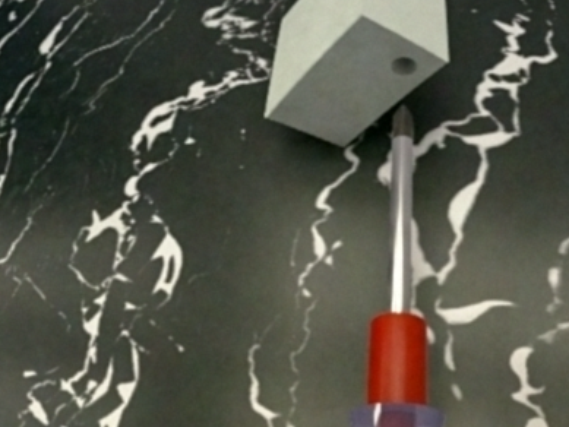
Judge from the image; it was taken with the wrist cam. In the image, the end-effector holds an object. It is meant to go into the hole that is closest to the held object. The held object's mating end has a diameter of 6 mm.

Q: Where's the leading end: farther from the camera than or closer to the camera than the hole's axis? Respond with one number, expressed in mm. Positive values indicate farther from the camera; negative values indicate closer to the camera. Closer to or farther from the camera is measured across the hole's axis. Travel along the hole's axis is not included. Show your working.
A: Leading end at [403, 105], hole at [403, 66]
Gap along the axis ≈ 13.9 mm
Pushed straight in, it lands at [403, 77]
Its miss has a component of 11.2 px farther from the camera
Scale that way ≈ 2.12 px/mm
Offset = 11.2 / 2.12 = 5.3 mm
=> +5.3

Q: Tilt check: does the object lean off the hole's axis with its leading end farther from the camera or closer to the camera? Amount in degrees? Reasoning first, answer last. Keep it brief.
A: If it were straight, the object would be seen about 46° from end-on
It's seen about 46° from end-on
Its rear end leans 46 - 46 = 0°
=> 0°

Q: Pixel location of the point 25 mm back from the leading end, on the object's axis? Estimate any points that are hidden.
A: [401, 164]

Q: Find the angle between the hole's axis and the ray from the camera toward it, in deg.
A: 42

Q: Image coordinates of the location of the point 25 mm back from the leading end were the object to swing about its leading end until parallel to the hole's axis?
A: [403, 164]

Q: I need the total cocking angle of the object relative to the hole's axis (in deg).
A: 1
